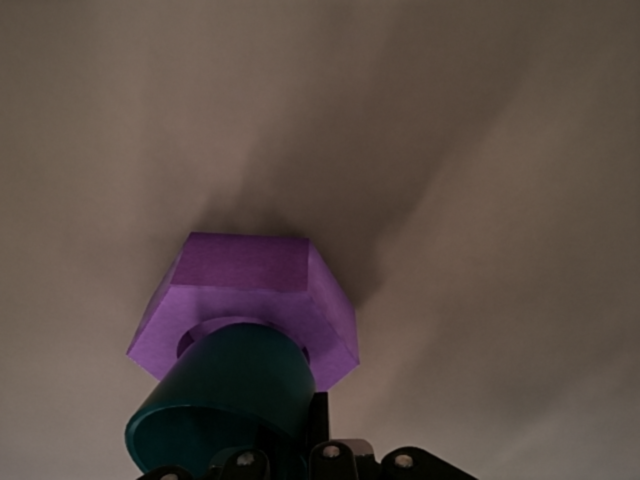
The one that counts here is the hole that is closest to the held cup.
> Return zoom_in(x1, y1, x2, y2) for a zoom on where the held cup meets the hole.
zoom_in(110, 190, 400, 480)
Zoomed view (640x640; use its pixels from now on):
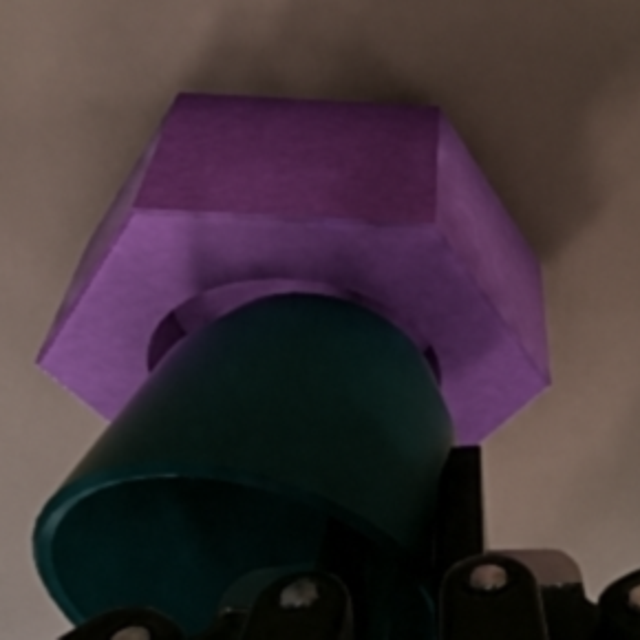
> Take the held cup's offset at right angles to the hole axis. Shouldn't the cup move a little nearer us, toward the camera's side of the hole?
No
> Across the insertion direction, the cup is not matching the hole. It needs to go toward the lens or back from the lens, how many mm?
Back from the lens, 8.5 mm.
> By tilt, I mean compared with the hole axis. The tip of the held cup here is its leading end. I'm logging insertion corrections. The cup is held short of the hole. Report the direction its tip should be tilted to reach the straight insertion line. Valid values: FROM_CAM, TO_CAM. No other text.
TO_CAM
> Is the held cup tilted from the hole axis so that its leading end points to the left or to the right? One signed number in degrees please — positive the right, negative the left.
9
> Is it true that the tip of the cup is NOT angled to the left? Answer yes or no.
yes
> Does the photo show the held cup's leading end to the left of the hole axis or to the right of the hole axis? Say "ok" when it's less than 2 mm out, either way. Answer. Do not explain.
Right
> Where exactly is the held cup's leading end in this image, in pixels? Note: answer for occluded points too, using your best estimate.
(322, 379)
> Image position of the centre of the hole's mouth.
(295, 376)
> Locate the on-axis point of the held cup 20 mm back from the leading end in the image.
(290, 468)
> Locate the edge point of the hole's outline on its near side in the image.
(309, 280)
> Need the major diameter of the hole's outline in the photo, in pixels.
295
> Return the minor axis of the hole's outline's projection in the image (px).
176
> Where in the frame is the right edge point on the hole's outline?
(439, 393)
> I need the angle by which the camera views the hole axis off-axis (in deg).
55
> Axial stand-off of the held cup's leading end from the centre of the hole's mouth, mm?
5.8 mm
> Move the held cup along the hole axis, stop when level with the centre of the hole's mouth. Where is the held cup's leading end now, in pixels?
(325, 354)
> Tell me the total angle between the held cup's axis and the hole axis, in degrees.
11
